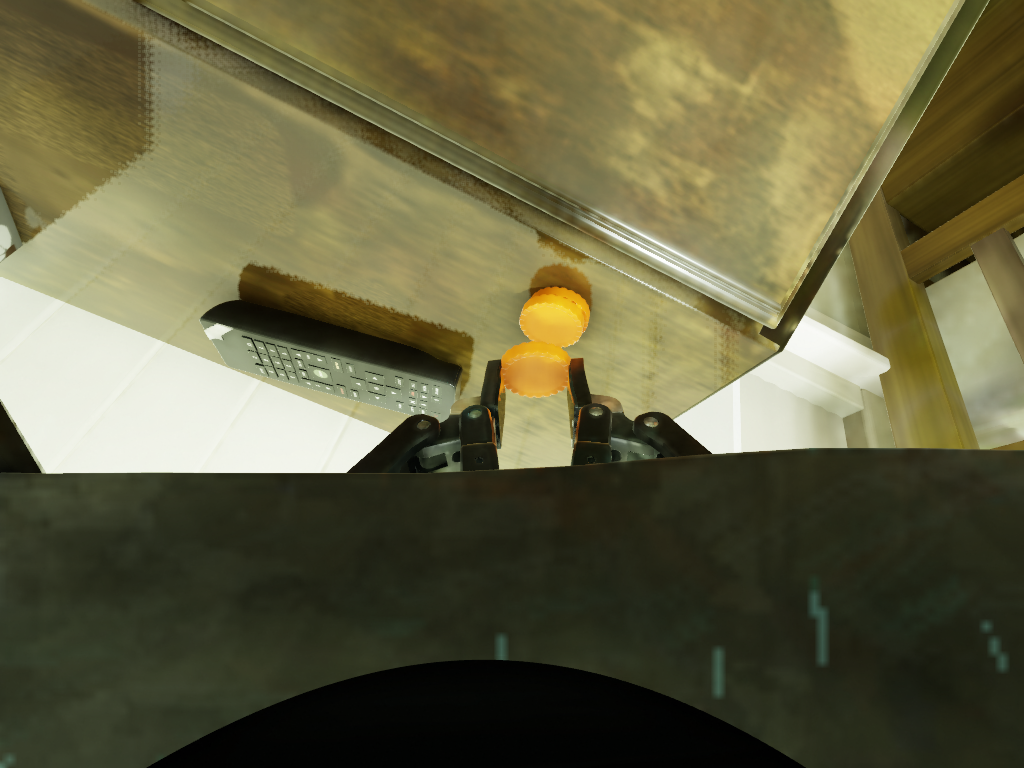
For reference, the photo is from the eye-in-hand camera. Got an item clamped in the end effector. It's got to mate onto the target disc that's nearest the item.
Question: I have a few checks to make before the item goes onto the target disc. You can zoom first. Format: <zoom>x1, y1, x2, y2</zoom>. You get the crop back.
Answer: <zoom>480, 230, 650, 400</zoom>
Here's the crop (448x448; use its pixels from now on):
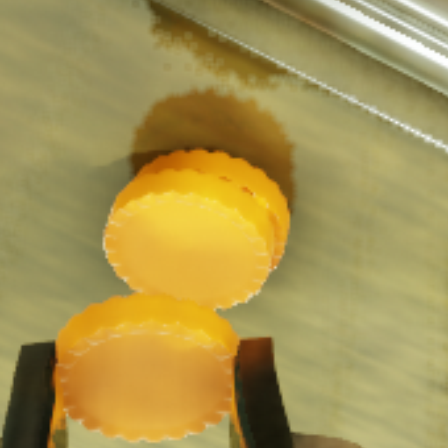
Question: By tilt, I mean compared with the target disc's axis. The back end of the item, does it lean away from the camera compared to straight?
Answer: No
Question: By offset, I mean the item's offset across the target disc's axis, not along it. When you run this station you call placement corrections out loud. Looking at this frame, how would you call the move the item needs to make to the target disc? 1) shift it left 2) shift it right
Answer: 2
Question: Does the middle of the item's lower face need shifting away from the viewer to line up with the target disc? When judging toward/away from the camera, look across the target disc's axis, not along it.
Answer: yes
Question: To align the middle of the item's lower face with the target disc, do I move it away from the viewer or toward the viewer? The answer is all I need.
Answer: away
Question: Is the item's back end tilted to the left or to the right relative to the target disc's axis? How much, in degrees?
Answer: right, 11.9°
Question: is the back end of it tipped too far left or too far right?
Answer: right
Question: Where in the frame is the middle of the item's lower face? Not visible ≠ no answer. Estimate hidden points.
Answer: (147, 355)
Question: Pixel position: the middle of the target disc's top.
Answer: (185, 256)
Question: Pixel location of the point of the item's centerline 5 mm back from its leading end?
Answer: (147, 378)
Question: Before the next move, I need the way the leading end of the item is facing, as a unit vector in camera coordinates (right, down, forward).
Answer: [0.03, -0.79, 0.61]
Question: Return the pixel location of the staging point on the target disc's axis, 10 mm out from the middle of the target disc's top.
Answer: (174, 295)
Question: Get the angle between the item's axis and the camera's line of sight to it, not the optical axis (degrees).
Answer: 49.9°
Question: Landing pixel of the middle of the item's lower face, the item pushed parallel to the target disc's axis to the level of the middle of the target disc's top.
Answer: (183, 227)
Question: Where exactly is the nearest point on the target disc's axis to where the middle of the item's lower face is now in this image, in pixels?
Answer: (150, 383)
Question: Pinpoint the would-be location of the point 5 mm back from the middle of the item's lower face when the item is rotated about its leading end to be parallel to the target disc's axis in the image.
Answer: (140, 378)
